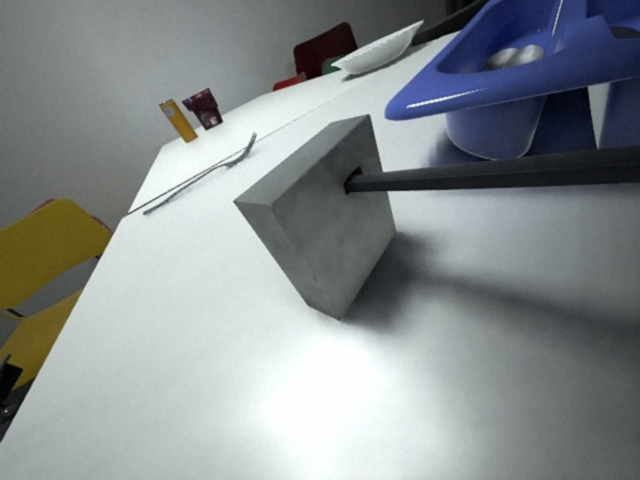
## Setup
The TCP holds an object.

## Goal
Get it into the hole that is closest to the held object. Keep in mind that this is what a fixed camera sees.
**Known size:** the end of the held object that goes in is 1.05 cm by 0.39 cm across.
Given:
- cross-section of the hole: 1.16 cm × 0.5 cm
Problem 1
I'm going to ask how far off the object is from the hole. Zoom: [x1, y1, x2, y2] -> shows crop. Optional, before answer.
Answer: [290, 100, 460, 270]
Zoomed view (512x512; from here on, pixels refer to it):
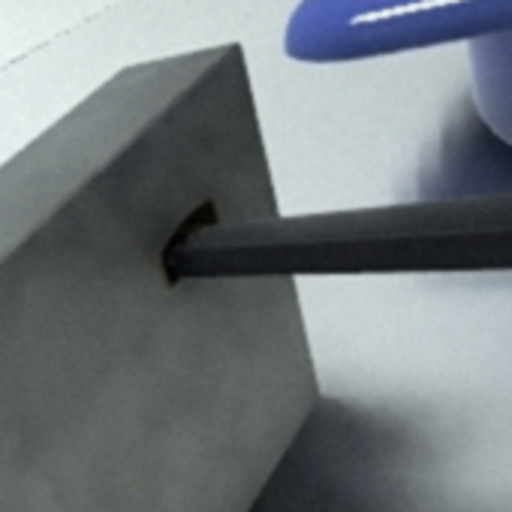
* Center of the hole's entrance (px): (190, 240)
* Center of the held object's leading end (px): (190, 249)
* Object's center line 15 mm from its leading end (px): (317, 239)
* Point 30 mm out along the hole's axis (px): (481, 237)
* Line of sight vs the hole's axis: 56°
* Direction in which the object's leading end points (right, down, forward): [-0.71, -0.11, 0.69]
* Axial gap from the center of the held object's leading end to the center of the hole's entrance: 1.4 mm
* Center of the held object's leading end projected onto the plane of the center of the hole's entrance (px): (180, 249)
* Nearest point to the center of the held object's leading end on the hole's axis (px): (200, 240)
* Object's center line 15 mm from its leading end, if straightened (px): (319, 249)

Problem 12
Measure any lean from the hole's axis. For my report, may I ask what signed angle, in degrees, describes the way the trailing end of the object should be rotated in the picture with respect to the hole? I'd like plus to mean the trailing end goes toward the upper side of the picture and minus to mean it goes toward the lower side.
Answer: -4°

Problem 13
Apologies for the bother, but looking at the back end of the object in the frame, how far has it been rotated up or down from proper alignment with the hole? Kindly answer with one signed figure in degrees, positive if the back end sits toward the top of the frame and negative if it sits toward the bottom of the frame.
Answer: +4°

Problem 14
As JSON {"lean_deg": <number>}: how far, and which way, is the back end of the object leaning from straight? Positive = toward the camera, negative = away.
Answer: {"lean_deg": 2}

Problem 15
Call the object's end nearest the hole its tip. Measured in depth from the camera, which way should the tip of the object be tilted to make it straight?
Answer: Toward the camera

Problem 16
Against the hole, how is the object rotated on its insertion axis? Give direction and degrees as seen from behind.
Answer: Clockwise 16°

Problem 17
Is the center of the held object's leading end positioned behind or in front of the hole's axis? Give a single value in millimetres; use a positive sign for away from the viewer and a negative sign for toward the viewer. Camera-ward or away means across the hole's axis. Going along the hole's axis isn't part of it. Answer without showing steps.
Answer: -2.0
